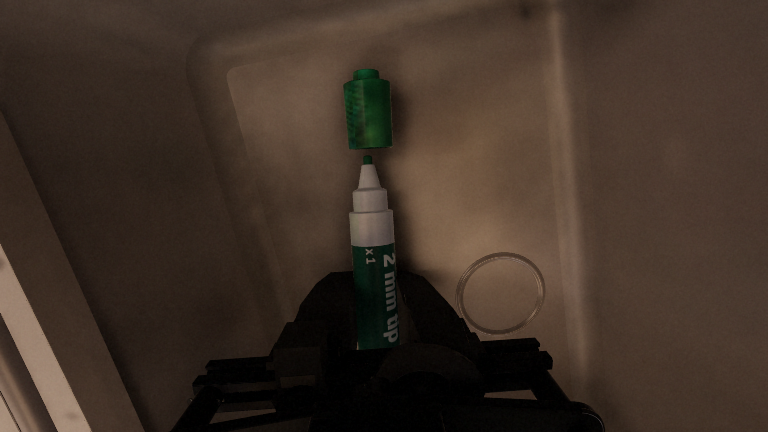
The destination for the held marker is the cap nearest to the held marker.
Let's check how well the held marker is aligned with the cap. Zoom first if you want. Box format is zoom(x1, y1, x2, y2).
zoom(320, 110, 430, 220)
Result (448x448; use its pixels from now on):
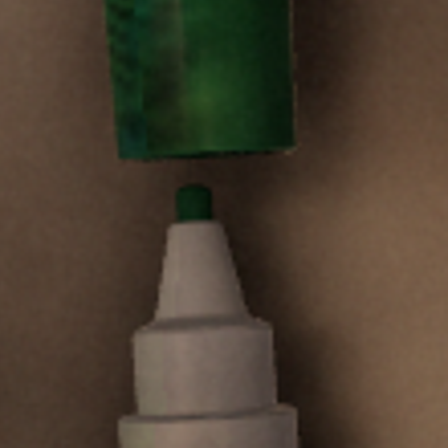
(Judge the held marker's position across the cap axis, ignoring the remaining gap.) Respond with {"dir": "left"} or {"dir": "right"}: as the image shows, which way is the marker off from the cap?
{"dir": "left"}
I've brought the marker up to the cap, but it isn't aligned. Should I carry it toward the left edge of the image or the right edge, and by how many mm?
The right edge, 1.6 mm
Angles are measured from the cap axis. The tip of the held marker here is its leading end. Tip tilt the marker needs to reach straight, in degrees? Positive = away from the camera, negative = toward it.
-7°
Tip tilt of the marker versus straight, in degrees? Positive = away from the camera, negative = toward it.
+7°
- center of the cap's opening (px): (208, 156)
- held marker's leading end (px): (193, 186)
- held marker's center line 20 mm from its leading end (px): (206, 393)
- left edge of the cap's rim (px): (133, 161)
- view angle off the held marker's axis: 83°
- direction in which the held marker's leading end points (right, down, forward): [-0.06, -1.00, -0.08]
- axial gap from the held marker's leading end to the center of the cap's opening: 2.6 mm
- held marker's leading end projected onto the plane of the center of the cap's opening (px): (191, 158)
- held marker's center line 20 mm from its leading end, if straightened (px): (208, 390)
